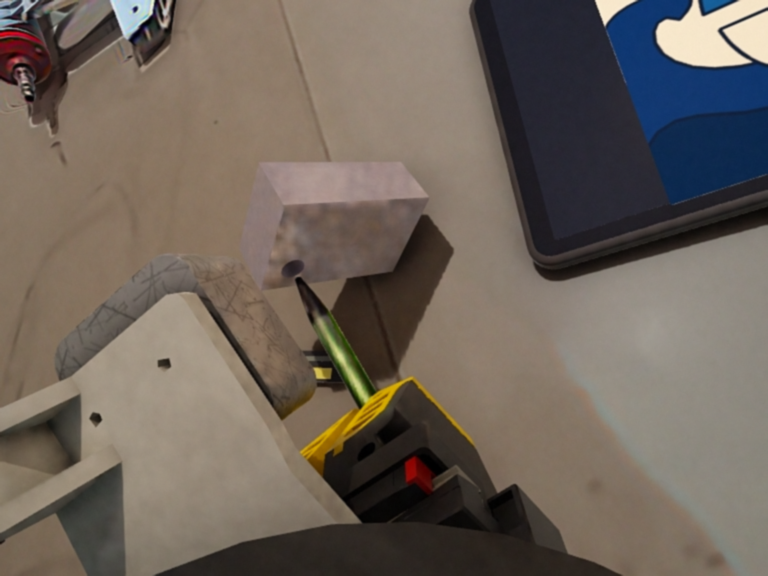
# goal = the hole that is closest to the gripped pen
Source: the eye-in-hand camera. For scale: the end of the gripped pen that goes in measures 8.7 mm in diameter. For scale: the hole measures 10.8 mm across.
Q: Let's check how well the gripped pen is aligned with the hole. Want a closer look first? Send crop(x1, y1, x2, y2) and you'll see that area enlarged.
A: crop(240, 230, 350, 340)
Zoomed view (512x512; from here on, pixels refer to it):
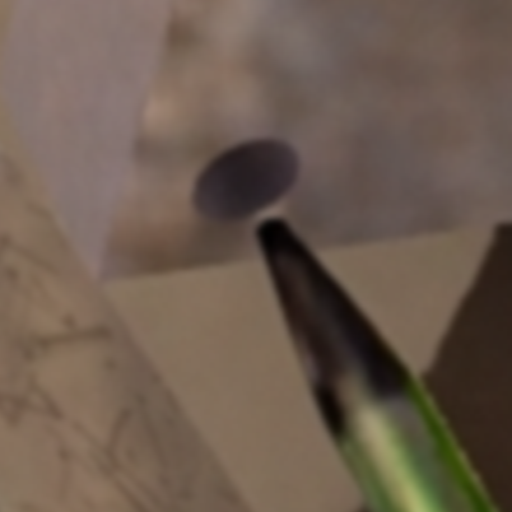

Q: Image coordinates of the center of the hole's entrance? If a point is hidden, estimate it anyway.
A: (246, 180)

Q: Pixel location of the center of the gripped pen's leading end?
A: (264, 218)

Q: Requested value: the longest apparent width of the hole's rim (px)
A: 115

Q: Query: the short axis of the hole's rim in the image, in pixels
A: 69

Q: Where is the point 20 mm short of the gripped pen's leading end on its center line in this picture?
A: (365, 393)

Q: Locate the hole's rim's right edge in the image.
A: (298, 153)

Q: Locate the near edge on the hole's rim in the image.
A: (229, 148)

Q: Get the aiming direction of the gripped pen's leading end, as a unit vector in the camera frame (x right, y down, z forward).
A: [-0.51, -0.80, 0.31]

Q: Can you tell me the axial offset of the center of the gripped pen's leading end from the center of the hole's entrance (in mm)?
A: 4.7

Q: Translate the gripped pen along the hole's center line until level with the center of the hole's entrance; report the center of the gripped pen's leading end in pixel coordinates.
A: (245, 182)

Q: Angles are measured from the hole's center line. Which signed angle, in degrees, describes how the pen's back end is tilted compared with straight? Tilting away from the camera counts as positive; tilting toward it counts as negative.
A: +12°

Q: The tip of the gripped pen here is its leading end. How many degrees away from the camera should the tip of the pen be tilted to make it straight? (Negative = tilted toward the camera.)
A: 12°

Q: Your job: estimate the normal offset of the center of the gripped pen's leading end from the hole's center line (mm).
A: 0.3
